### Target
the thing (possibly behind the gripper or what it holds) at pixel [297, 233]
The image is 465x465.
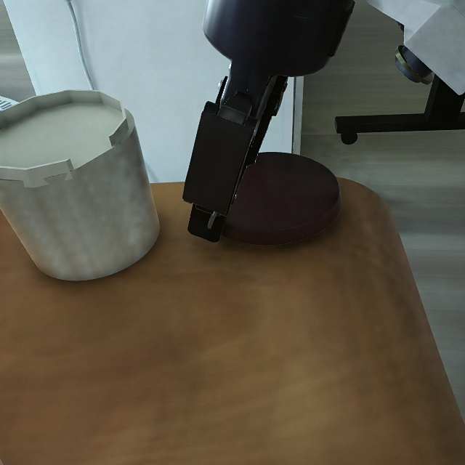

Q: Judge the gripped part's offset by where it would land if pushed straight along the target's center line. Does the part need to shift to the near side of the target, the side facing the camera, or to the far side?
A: near
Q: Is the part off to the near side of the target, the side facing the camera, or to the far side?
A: far
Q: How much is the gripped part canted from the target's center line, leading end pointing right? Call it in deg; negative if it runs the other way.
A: +2
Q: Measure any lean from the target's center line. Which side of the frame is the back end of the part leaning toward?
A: Left
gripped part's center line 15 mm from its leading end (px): [269, 185]
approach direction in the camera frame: [0.06, 0.75, 0.66]
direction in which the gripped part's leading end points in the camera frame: [0.09, 0.75, 0.65]
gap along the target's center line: 4 mm
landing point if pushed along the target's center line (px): [269, 206]
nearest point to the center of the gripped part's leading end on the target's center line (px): [298, 229]
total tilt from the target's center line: 2°
